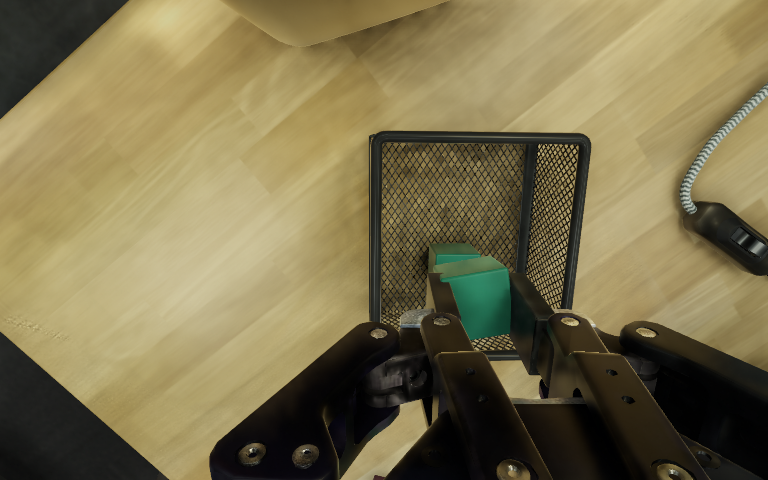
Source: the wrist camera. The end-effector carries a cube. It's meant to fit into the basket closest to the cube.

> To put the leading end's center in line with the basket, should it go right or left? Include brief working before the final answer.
Leading end at (465, 288), basket at (475, 254)
Gap along the axis ≈ 21.7 mm
Pushed straight in, it lands at (455, 273)
Its miss has a component of 19.9 px left
Scale that way ≈ 2.08 px/mm
Offset = 19.9 / 2.08 = 9.6 mm
Final answer: right
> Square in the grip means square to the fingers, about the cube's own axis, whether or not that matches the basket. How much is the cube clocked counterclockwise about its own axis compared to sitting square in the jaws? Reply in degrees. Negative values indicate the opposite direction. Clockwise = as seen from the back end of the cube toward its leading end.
+9
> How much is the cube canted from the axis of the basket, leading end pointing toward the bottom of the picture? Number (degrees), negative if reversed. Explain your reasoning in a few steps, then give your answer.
Leading end at (465, 288)
20 mm back along its center line: (475, 303)
If it were straight, that would be at (478, 307)
The difference has a component of 4.1 px toward the top of the picture
At about 2.43 px/mm, that's 4.1 / 2.43 = 1.7 mm
Its back end leans asin(1.7 / 20) = 5° that way, so its leading end points toward the bottom of the picture
Final answer: +5
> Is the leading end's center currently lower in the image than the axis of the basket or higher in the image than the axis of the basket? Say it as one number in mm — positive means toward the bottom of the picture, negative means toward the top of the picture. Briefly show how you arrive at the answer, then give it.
Leading end at (465, 288), basket at (475, 254)
Gap along the axis ≈ 21.7 mm
Pushed straight in, it lands at (455, 273)
Its miss has a component of 18.1 px toward the bottom of the picture
Scale that way ≈ 2.01 px/mm
Offset = 18.1 / 2.01 = 9.0 mm
Final answer: +9.0
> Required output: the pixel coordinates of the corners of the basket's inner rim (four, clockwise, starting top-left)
(380, 141), (582, 142), (558, 352), (379, 355)
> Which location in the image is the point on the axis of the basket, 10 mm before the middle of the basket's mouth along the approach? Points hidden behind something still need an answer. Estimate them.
(481, 260)
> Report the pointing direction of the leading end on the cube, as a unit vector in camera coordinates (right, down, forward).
[0.01, -0.16, 0.99]
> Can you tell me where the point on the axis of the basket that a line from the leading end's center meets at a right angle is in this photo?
(489, 268)
